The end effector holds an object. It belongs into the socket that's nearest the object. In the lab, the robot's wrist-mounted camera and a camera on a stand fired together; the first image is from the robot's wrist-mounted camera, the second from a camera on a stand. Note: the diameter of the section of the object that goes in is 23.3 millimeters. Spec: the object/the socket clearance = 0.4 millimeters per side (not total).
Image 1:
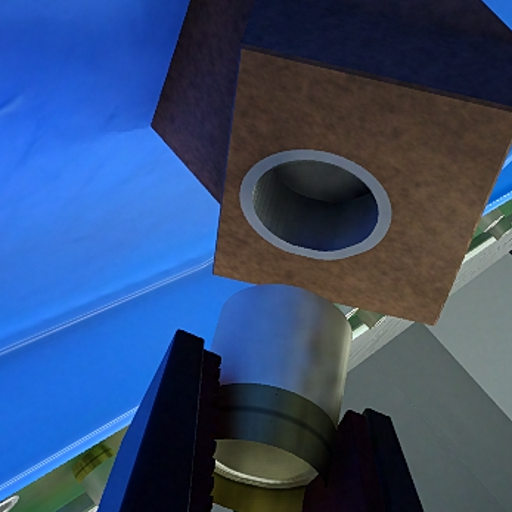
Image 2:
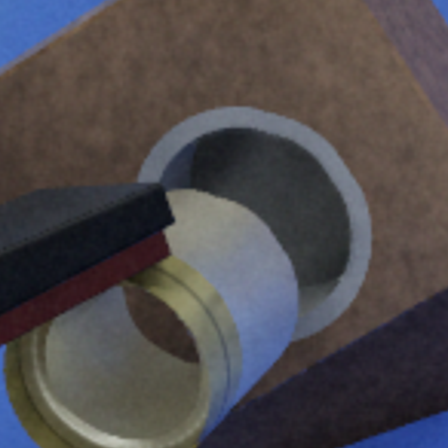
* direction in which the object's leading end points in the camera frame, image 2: [0.28, -0.36, 0.89]
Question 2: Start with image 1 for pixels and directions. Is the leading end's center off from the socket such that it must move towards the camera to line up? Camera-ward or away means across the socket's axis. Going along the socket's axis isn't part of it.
yes
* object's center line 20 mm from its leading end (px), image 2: (138, 348)
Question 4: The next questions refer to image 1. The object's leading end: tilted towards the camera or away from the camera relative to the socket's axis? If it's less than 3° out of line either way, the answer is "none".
none
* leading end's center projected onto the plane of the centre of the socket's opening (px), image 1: (311, 218)
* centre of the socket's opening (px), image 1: (315, 207)
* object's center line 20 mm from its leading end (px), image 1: (264, 424)
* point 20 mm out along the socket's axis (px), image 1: (296, 288)
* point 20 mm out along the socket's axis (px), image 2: (195, 282)
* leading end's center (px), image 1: (286, 326)
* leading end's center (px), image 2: (199, 289)
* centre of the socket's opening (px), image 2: (251, 226)
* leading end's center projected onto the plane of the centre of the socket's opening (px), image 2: (272, 215)
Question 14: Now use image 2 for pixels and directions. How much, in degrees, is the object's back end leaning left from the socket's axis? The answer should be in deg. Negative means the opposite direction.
0
